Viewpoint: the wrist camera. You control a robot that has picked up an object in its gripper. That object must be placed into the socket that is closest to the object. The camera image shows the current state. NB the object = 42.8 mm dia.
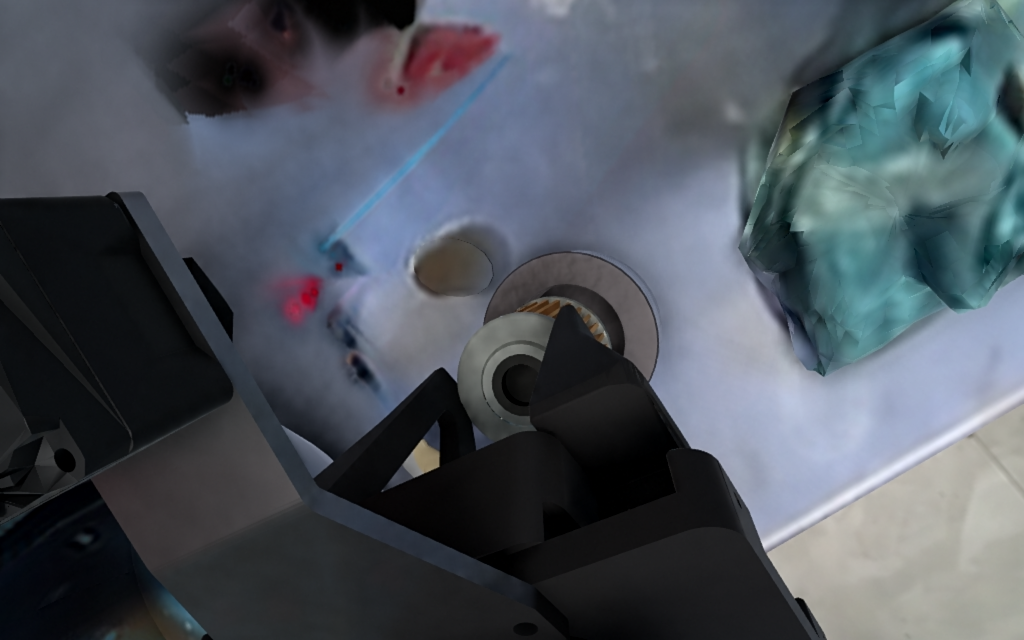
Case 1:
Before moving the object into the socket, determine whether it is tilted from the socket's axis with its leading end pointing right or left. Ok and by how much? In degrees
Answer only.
1° left
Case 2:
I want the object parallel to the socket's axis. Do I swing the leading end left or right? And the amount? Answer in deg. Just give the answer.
1° right
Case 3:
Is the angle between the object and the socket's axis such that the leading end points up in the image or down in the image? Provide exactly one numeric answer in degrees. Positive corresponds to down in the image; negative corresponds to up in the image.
-1
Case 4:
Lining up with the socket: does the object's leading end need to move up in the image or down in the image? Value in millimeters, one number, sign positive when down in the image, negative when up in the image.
-3.5
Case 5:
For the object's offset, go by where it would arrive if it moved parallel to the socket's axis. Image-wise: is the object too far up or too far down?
Too far down
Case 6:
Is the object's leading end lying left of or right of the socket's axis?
Left
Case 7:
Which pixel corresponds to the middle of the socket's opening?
(566, 341)
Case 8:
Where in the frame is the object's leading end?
(554, 352)
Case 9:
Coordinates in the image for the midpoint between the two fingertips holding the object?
(511, 352)
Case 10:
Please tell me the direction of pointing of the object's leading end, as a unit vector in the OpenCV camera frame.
[0.26, -0.14, 0.95]
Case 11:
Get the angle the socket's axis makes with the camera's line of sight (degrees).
14
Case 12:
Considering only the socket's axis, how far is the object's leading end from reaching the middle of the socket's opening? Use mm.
Can't tell exactly from nearly end-on: probably 0 to 21 mm. A look from the side would help.
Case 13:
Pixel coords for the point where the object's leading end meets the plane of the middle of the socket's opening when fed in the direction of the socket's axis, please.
(557, 350)
